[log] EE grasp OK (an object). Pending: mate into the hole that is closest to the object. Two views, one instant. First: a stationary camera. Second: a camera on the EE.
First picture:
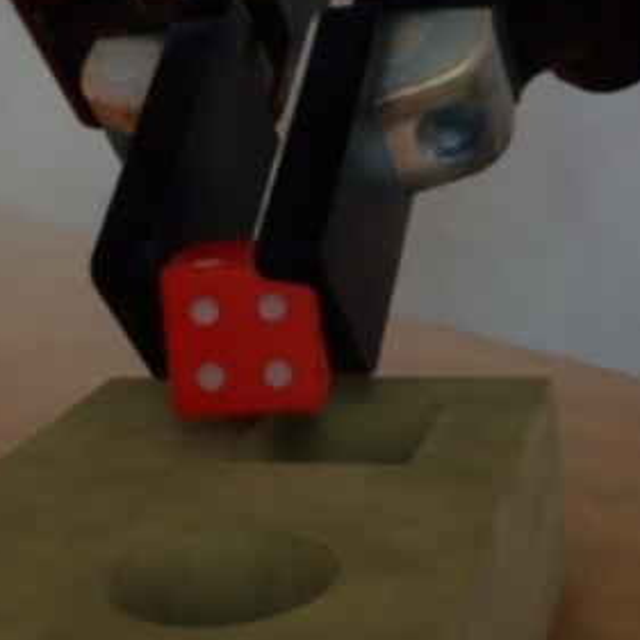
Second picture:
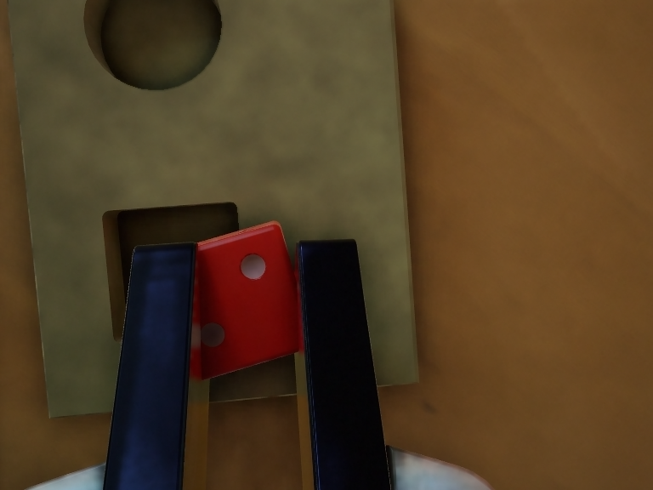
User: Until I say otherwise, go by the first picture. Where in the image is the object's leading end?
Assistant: (256, 394)

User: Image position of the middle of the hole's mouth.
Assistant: (337, 431)

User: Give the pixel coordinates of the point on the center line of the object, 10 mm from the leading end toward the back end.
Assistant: (248, 303)

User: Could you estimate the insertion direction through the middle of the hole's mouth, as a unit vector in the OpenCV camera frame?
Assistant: [0.10, 0.98, 0.20]

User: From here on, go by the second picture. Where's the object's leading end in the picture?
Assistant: (240, 287)

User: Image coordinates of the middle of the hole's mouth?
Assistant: (175, 272)

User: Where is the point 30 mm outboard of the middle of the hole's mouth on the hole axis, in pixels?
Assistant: (131, 300)

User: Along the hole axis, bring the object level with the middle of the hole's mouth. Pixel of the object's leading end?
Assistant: (241, 285)

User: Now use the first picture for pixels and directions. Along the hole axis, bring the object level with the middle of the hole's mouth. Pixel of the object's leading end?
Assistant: (259, 422)

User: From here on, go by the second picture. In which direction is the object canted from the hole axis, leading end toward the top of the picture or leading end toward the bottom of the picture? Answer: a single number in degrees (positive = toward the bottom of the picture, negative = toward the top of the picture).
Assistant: -1

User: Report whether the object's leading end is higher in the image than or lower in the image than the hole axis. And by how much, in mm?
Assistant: 1.9 mm lower

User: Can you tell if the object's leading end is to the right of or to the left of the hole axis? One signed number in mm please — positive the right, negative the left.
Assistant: +9.5

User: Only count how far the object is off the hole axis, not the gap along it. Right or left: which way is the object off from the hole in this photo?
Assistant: It's off to the right.

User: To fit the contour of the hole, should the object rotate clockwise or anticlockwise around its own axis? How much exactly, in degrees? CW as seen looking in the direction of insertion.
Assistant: 12° clockwise

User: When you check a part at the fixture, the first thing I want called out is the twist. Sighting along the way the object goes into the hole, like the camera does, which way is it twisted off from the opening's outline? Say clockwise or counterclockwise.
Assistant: counterclockwise

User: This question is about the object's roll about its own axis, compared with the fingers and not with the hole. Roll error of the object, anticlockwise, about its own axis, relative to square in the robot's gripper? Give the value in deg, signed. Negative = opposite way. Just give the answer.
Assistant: +15
